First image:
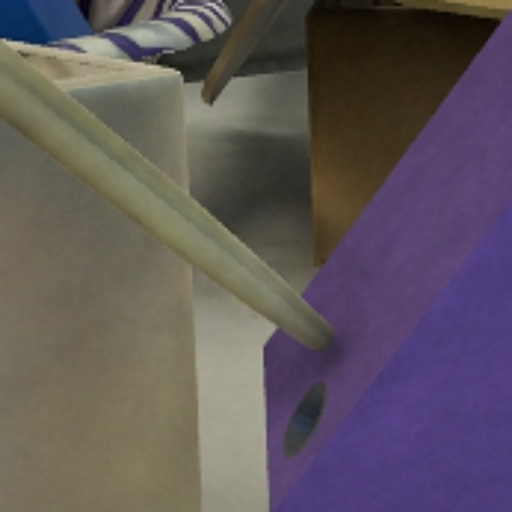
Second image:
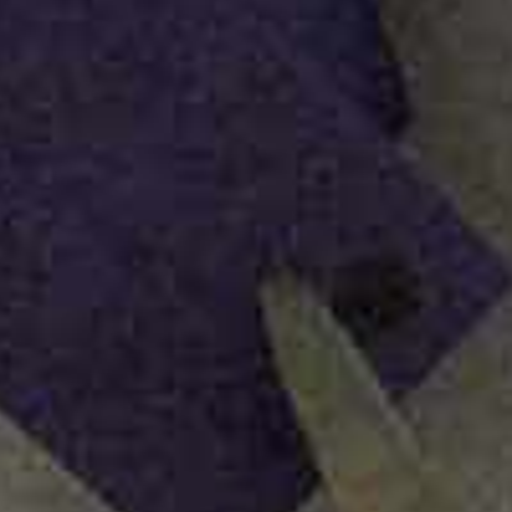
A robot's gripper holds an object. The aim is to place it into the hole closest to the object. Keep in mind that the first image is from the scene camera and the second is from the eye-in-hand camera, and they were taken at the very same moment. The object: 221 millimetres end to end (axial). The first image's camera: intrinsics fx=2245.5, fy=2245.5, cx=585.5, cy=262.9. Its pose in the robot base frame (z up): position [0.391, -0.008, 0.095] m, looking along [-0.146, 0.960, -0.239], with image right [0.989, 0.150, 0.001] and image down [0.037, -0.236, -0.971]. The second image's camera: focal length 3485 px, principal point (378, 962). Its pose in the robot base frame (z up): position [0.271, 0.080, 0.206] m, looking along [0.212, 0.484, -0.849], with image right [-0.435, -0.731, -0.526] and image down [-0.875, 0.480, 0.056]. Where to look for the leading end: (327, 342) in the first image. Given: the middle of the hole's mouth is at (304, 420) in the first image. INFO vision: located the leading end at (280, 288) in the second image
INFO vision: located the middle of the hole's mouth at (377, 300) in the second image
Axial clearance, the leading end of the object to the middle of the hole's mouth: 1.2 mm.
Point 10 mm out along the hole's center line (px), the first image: (194, 366)
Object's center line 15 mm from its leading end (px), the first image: (183, 225)
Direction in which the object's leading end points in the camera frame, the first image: [0.69, 0.61, 0.39]
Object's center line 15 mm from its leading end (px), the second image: (323, 370)
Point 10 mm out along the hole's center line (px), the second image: (442, 365)
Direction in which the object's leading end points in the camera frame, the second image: [-0.17, -0.45, 0.88]
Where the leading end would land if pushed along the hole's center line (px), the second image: (273, 280)
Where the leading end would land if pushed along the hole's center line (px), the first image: (339, 348)

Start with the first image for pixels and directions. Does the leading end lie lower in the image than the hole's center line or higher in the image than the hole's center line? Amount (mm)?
6.3 mm higher

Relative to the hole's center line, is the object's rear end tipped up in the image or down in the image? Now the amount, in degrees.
11° up

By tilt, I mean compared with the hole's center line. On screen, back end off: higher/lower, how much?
Higher, 11°

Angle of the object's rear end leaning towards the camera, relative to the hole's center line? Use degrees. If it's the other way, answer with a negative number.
+1
